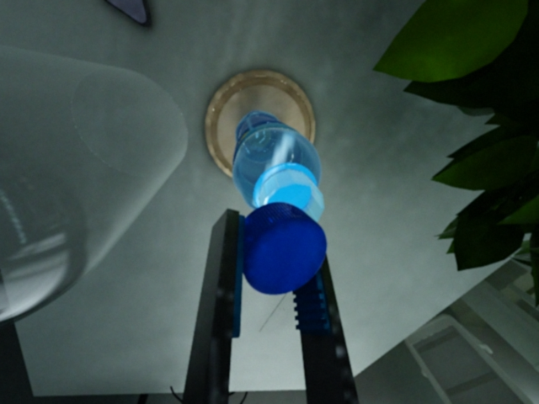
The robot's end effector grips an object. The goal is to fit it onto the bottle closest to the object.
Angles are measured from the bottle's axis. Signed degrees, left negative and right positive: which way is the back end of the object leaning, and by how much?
+14.9°

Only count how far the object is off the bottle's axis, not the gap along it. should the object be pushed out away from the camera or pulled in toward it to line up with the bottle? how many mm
pulled in toward the camera, 5 mm

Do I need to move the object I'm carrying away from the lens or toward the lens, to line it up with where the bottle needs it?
I need to move it toward the lens.

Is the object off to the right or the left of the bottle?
It's off to the left.

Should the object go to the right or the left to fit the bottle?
It should go to the right.

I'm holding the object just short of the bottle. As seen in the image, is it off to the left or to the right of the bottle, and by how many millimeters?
To the left, 15 mm
